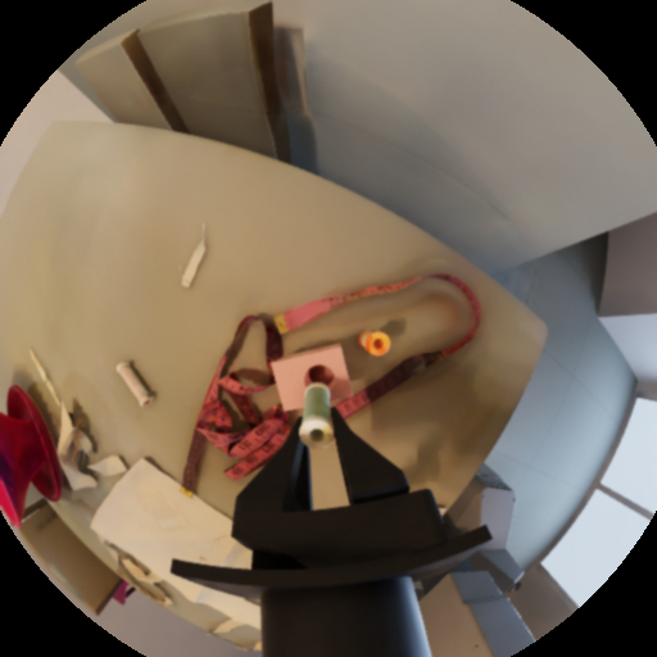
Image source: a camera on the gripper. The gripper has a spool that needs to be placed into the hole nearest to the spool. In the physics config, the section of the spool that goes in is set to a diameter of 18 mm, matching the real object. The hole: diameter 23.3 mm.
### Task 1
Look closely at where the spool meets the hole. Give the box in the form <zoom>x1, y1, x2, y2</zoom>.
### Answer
<zoom>260, 320, 390, 450</zoom>
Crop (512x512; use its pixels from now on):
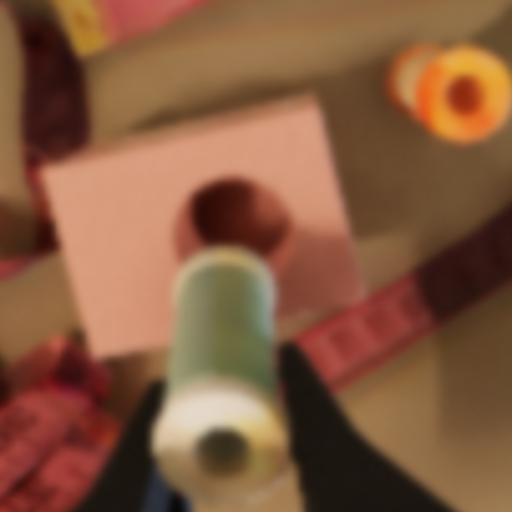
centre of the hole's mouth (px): (233, 237)
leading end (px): (224, 290)
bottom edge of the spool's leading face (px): (225, 335)
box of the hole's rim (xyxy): [173, 177, 294, 295]
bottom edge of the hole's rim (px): (233, 296)
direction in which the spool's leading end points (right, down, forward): [-0.03, -0.14, 0.99]
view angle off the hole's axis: 11°

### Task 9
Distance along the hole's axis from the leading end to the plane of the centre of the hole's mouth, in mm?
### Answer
Hard to tell from nearly end-on: probably 4 to 24 mm. A side view would help.
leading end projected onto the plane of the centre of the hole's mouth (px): (229, 274)

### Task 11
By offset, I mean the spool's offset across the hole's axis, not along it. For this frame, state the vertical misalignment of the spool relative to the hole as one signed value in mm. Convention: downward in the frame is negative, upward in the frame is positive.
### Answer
-7.5 mm

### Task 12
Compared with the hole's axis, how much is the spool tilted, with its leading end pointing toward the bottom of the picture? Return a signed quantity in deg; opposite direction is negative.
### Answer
-9

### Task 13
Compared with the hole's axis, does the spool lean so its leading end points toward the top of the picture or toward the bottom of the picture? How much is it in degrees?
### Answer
9° up

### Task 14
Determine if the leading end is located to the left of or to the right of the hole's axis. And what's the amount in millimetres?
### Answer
0.9 mm left

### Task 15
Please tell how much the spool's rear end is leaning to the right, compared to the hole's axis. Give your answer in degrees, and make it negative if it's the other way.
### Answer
3

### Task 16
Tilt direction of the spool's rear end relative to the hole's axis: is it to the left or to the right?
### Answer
right
